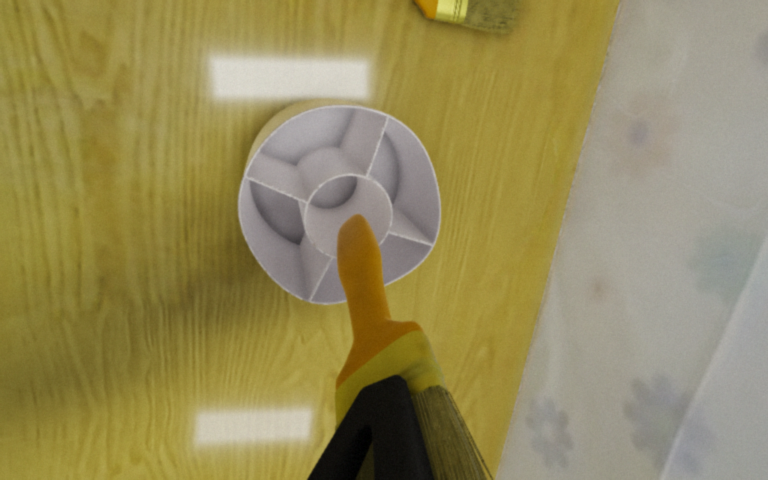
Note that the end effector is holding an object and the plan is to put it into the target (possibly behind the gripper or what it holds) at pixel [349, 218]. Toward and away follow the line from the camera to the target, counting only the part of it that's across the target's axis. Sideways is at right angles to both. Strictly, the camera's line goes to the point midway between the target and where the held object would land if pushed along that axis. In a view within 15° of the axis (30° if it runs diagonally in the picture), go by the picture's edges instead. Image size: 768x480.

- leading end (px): (351, 221)
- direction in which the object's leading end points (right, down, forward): [-0.15, -0.44, 0.89]
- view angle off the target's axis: 19°
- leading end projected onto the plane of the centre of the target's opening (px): (348, 217)
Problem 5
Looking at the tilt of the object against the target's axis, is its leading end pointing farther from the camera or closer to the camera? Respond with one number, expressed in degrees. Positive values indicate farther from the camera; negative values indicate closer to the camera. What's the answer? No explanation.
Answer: -3
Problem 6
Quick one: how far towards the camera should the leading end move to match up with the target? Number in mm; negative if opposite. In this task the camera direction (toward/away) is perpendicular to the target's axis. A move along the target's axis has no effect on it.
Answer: -0.3
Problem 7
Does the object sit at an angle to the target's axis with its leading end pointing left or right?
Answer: right
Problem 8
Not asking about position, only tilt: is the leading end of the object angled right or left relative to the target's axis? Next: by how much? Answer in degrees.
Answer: 7° right
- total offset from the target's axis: 0.3 mm
